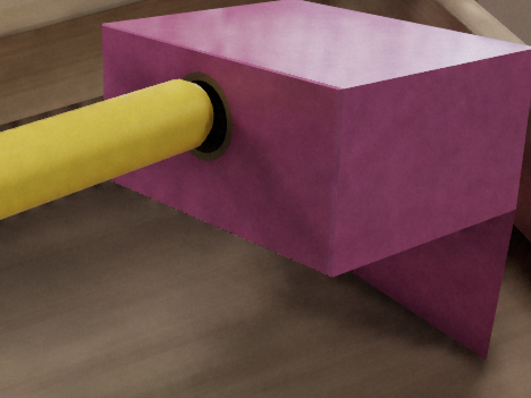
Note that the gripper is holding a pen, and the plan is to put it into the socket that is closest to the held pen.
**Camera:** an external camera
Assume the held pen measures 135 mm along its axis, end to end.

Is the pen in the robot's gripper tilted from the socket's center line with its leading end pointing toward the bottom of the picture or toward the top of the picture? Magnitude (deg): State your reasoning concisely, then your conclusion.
Leading end at (194, 109)
30 mm back along its center line: (78, 148)
If it were straight, that would be at (73, 134)
The difference has a component of 15.0 px toward the bottom of the picture
At about 5.32 px/mm, that's 15.0 / 5.32 = 2.8 mm
Its tail end leans asin(2.8 / 30) = 5° that way, so its leading end points toward the top of the picture
=> up, 5°
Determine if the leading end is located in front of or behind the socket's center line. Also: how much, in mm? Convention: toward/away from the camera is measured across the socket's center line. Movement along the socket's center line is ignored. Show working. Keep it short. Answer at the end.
Leading end at (194, 109), socket at (202, 117)
Gap along the axis ≈ 1.2 mm
Pushed straight in, it lands at (199, 108)
Its miss has a component of 0.9 px away from the viewer
Scale that way ≈ 3.0 px/mm
Offset = 0.9 / 3.0 = 0.3 mm
=> behind, 0.3 mm
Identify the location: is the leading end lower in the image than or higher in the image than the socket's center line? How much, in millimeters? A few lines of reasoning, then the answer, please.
Leading end at (194, 109), socket at (202, 117)
Gap along the axis ≈ 1.2 mm
Pushed straight in, it lands at (199, 108)
Its miss has a component of 8.7 px toward the top of the picture
Scale that way ≈ 4.85 px/mm
Offset = 8.7 / 4.85 = 1.8 mm
=> higher, 1.8 mm
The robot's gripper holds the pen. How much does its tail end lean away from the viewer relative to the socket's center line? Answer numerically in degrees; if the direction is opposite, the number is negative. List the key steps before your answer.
If it were straight, the pen would be seen about 52° from end-on
It's seen about 51° from end-on
Its tail end leans 52 - 51 = 1° toward the viewer, so its leading end points away from the viewer
=> -1
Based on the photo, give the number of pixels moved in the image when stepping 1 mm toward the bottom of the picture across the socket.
4.9
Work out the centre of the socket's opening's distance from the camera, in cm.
22.6 cm
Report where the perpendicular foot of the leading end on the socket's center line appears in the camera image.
(197, 118)
